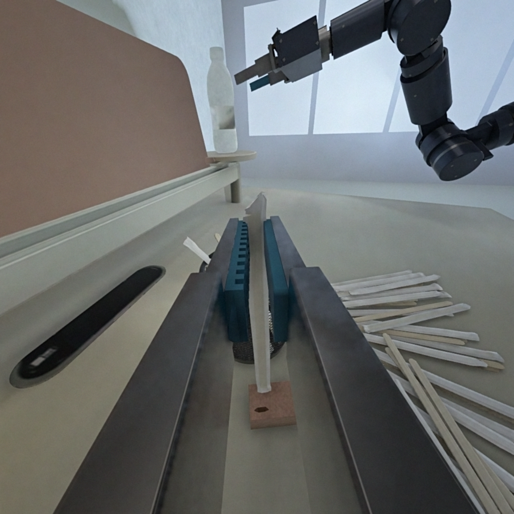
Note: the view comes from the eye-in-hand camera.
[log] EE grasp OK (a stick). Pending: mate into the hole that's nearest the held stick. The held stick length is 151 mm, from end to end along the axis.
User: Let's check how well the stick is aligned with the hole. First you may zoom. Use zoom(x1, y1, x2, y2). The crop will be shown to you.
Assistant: zoom(230, 340, 330, 440)
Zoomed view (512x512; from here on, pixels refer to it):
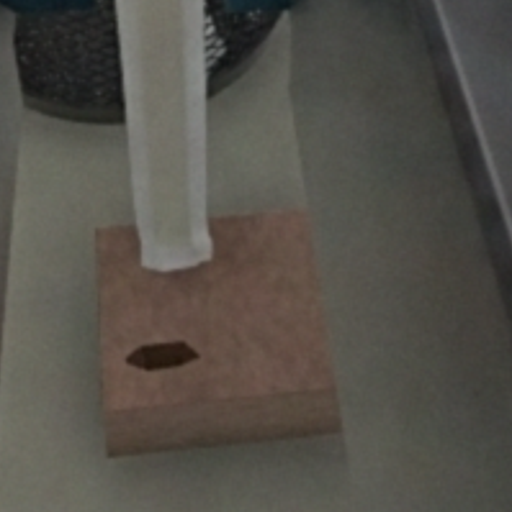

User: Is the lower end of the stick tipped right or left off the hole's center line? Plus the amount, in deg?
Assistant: Right, 1°
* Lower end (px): (176, 261)

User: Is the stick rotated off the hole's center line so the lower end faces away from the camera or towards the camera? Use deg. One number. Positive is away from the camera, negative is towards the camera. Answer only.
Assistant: 0
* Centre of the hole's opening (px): (162, 355)
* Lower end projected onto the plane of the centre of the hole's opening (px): (177, 316)

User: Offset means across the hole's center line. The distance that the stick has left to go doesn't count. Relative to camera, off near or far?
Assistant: Far

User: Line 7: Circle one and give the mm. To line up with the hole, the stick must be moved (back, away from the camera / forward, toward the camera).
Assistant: Forward, toward the camera, 5 mm
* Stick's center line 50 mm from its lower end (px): (165, 65)
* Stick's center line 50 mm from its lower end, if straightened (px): (171, 63)
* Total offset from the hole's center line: 6 mm
